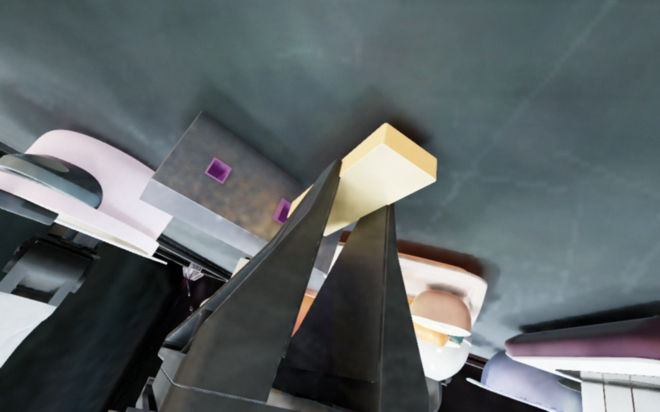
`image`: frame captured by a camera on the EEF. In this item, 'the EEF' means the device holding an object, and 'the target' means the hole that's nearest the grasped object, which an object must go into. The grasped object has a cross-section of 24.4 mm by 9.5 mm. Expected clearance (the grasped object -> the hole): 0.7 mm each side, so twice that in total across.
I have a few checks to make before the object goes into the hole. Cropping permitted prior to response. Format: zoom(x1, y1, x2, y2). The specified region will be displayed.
zoom(240, 100, 470, 330)
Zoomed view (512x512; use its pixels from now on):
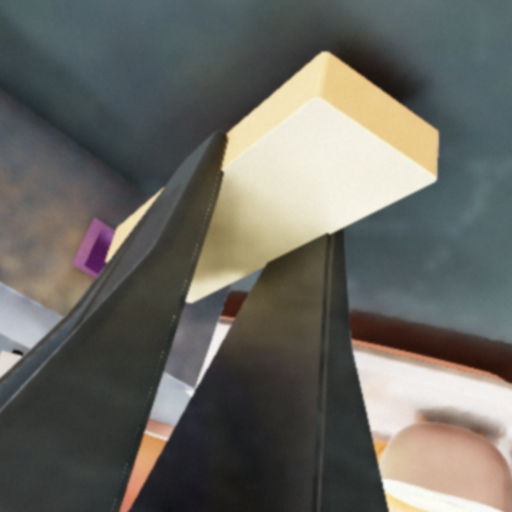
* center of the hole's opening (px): [133, 271]
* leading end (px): [153, 266]
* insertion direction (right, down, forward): [-0.63, 0.15, 0.76]
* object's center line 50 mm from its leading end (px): [278, 184]
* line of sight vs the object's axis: 33°
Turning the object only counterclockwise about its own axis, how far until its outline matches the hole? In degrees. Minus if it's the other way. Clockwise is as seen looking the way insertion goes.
-2
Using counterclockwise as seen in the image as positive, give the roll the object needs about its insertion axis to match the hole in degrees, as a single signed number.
-2
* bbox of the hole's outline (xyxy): [84, 227, 177, 313]
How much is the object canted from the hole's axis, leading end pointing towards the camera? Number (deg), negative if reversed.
-5
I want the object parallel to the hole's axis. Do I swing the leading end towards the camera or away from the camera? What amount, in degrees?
towards, 5°
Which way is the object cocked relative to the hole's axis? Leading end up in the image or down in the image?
down
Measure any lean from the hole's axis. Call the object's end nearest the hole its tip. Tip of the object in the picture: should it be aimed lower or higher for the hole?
higher
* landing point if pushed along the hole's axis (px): [133, 270]
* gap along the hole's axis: 9.0 mm
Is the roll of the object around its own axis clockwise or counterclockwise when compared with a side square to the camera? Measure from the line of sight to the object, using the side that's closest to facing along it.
counterclockwise
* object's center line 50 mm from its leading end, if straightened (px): [309, 237]
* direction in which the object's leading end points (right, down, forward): [-0.51, 0.34, 0.79]
